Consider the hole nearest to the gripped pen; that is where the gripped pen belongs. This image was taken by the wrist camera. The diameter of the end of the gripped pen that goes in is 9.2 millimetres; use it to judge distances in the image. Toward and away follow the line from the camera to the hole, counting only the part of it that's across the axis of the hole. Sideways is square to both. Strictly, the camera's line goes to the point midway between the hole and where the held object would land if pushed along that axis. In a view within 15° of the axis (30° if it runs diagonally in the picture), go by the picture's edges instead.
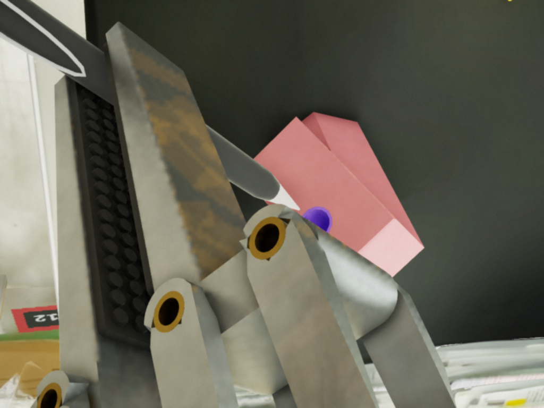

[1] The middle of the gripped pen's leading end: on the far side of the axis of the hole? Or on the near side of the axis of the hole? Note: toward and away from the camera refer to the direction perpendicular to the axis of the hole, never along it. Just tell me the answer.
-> near side

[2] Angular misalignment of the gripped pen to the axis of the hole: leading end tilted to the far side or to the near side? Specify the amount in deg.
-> 12 degrees to the near side

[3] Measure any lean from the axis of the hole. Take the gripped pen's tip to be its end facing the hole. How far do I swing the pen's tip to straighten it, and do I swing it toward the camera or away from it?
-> 12°, away from the camera

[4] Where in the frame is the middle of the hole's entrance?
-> [315, 223]

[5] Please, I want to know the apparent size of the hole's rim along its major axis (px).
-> 30

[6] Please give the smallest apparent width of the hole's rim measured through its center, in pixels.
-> 26

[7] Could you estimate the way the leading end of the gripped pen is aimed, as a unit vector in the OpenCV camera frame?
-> [0.61, 0.40, 0.69]

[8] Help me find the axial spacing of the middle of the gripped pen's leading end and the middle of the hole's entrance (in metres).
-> 0.0174

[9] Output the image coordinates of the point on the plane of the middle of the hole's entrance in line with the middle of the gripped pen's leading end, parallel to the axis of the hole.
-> [321, 225]
